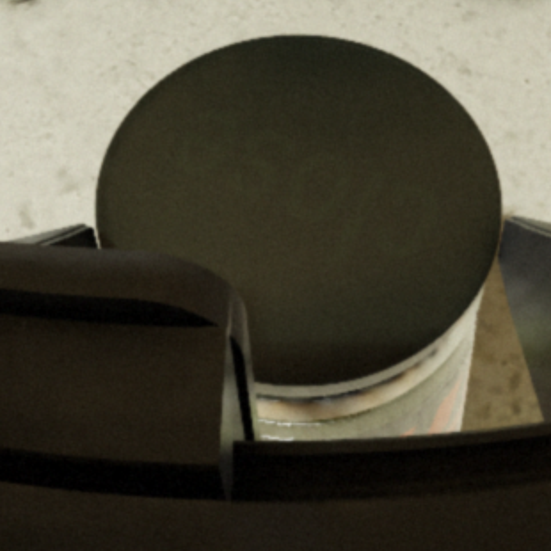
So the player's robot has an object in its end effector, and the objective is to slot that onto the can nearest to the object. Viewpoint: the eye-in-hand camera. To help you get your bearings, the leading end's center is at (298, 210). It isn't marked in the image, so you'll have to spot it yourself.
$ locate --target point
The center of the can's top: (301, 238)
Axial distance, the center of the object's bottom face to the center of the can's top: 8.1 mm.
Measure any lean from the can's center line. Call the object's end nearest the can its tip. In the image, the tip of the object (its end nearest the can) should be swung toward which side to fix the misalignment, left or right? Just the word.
right
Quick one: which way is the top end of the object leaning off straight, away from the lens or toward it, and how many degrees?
Toward the lens, 8°
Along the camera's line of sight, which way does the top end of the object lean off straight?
Toward the camera
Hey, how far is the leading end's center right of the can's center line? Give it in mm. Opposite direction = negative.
0
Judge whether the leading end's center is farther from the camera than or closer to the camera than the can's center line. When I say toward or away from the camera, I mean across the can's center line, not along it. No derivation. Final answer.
Farther
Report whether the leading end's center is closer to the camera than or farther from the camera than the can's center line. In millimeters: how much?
1 mm farther
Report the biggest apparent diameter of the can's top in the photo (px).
367
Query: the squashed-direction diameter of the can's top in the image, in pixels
296
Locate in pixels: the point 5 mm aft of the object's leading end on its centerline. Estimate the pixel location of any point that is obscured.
(298, 199)
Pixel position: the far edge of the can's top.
(278, 106)
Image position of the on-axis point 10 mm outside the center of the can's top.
(296, 211)
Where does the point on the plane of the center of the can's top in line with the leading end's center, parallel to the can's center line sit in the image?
(302, 232)
